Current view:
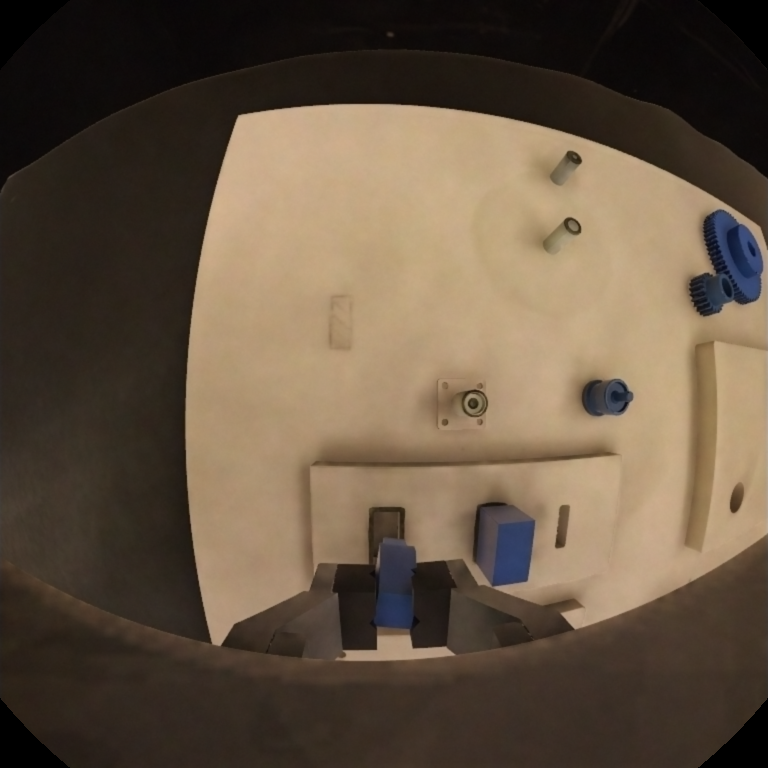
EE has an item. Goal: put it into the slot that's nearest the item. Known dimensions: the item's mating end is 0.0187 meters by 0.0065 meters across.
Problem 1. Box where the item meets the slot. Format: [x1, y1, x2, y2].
[270, 460, 460, 650]
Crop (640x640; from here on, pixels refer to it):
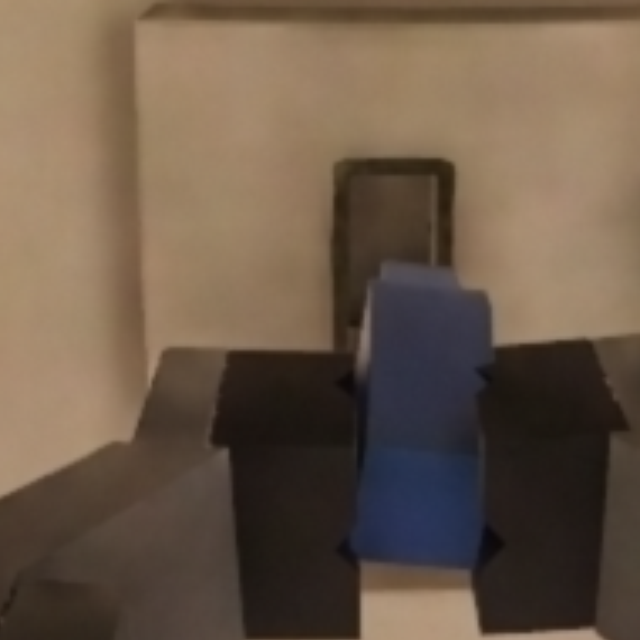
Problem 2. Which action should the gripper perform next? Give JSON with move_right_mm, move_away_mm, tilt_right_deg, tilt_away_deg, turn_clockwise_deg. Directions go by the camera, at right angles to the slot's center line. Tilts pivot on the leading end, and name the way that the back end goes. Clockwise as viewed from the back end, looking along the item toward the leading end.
{"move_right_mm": -0.2, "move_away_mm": -3.9, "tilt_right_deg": 0, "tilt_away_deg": 2, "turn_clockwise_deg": -8}
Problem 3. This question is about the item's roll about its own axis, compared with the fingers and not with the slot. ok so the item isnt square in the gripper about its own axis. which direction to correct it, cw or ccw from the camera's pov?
ccw
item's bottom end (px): (404, 357)
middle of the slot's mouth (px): (392, 271)
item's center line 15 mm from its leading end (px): (413, 434)
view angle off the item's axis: 25.0 deg
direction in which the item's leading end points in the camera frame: [-0.03, 0.10, 0.99]
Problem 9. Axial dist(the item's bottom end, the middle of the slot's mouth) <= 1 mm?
no
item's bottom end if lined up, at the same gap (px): (397, 320)
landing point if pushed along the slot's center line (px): (398, 306)
